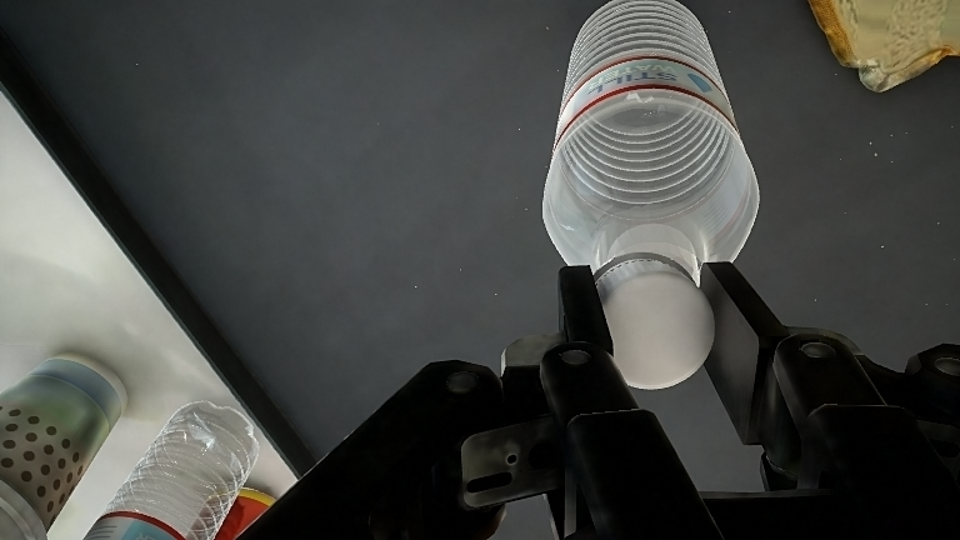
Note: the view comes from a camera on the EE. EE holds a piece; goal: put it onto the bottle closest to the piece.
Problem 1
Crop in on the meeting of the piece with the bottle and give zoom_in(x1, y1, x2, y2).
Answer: zoom_in(520, 200, 790, 470)
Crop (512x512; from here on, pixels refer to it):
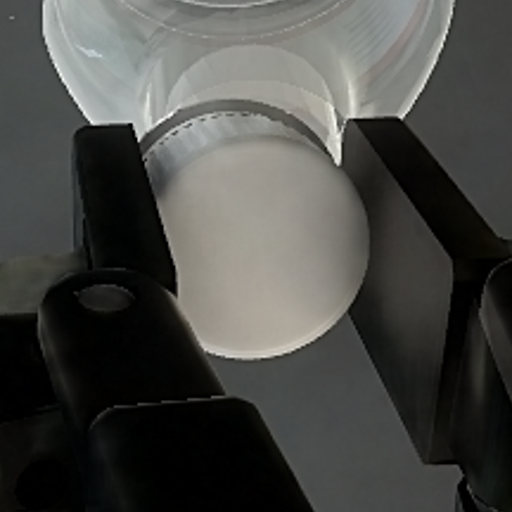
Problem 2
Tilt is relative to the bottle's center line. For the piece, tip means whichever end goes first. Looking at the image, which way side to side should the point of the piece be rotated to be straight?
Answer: Right
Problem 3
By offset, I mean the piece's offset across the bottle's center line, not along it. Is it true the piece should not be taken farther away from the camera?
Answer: No
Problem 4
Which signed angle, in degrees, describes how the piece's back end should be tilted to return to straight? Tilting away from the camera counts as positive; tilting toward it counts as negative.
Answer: +18.3°
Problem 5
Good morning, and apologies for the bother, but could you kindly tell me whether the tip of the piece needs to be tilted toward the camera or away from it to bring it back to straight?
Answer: Toward
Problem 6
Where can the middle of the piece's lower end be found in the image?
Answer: (225, 210)
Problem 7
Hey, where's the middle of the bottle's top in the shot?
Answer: (252, 172)
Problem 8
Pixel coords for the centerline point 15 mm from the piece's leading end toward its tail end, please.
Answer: (251, 247)
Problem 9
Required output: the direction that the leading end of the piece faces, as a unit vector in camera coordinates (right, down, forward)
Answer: [0.01, -0.21, 0.98]
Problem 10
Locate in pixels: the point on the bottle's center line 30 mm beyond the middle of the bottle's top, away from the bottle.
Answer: (261, 320)
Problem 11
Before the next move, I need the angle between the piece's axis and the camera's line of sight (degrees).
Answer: 18.7°
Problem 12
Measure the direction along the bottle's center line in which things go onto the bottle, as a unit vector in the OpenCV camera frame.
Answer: [0.15, -0.52, 0.84]
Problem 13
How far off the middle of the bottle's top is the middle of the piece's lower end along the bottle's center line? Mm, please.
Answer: 13.7 mm
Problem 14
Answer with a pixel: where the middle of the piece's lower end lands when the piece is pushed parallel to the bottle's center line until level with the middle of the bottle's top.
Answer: (223, 149)
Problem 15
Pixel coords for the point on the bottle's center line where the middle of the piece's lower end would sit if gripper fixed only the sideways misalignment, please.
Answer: (256, 234)
